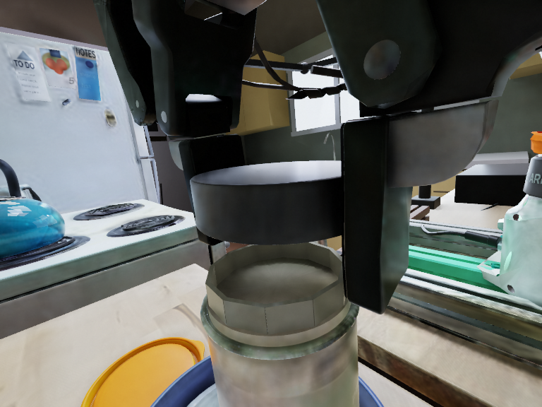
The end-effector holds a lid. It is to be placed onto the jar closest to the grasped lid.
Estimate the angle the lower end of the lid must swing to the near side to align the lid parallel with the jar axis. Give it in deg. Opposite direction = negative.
3

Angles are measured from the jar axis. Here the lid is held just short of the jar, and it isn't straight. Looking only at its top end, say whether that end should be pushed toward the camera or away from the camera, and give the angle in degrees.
Away from the camera, 3°

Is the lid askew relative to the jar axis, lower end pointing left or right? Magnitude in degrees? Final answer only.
1° left

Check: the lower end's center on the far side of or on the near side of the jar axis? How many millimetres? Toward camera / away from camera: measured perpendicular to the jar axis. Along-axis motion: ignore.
1 mm to the near side

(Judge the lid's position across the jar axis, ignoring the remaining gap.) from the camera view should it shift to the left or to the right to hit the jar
to the left

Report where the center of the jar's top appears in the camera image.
(275, 263)

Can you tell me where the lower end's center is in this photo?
(282, 210)

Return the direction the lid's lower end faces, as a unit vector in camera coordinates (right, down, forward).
[0.07, 0.97, 0.24]

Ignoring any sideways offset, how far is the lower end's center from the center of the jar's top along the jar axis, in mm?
17 mm

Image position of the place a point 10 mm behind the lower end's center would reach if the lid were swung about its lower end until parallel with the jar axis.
(279, 177)

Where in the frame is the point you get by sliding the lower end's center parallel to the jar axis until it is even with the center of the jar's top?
(286, 264)

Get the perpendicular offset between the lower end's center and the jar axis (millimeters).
4
